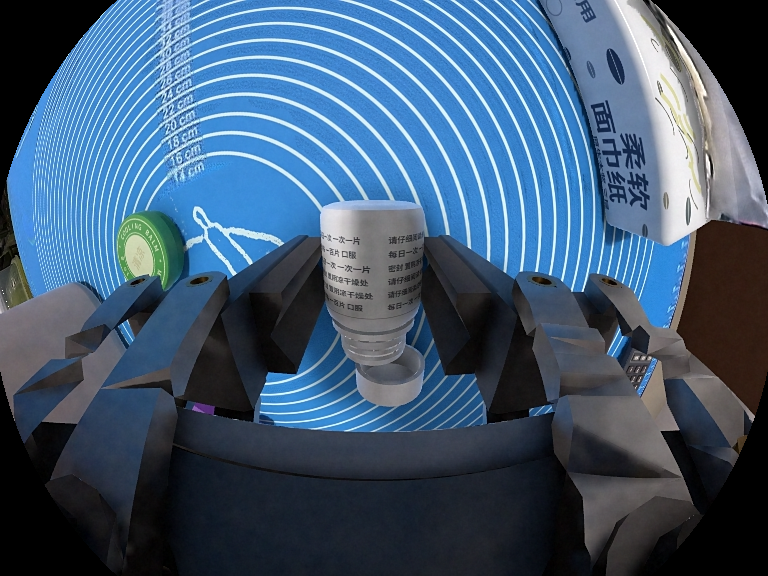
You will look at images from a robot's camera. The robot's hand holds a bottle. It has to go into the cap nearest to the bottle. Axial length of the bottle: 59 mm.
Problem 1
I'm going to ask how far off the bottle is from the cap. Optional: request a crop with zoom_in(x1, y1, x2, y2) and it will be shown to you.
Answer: zoom_in(210, 160, 490, 440)
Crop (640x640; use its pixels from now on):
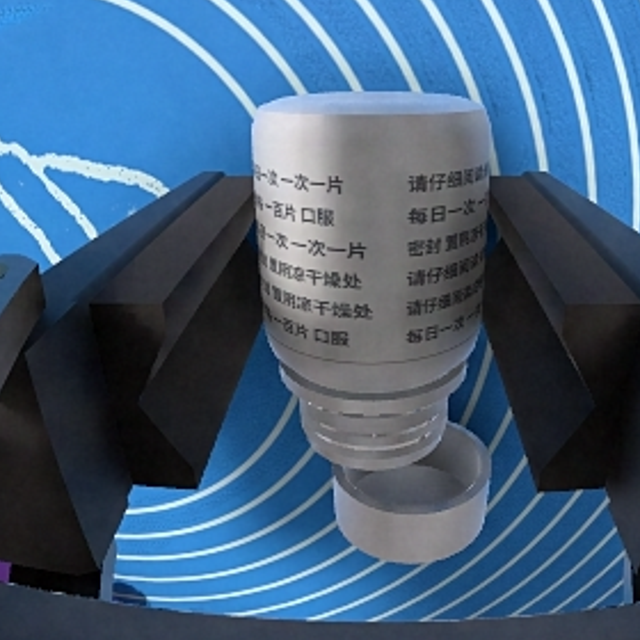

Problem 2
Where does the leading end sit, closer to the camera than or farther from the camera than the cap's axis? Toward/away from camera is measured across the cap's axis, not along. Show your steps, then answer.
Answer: Leading end at [374, 429], cap at [411, 458]
Gap along the axis ≈ 10.1 mm
Pushed straight in, it lands at [374, 470]
Its miss has a component of 12.9 px closer to the camera
Scale that way ≈ 3.2 px/mm
Offset = 12.9 / 3.2 = 4.0 mm
=> Closer

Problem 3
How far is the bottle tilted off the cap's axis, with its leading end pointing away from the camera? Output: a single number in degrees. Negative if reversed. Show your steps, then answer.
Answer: If it were straight, the bottle would be seen about 54° from end-on
It's seen about 55° from end-on
Its rear end leans 55 - 54 = 1° farther from the camera, so its leading end points closer to the camera
=> -1
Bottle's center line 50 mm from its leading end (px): [371, 154]
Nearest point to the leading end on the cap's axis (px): [412, 416]
